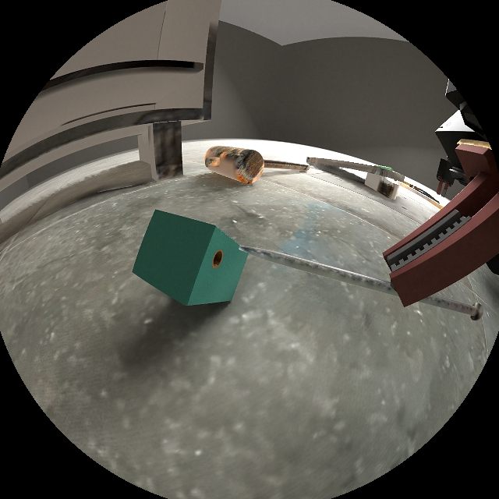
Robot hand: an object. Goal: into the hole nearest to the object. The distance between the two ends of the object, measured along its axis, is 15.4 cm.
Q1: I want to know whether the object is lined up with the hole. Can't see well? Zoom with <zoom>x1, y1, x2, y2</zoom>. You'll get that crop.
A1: <zoom>190, 200, 290, 300</zoom>
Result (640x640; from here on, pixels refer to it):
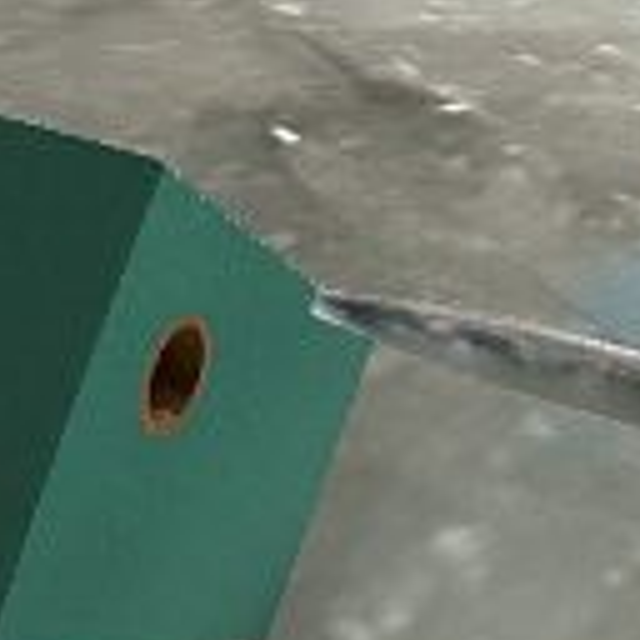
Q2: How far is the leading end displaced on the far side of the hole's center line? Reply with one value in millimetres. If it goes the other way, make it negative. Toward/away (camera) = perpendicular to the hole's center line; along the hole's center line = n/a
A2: 6.1
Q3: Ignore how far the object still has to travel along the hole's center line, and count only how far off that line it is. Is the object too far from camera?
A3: Yes
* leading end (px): (318, 302)
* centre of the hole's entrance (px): (176, 375)
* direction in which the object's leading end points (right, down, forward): [-0.92, -0.25, 0.31]
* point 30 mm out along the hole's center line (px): (585, 519)
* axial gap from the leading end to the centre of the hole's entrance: 6.0 mm
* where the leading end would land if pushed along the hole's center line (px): (247, 279)
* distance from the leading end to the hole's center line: 10.3 mm
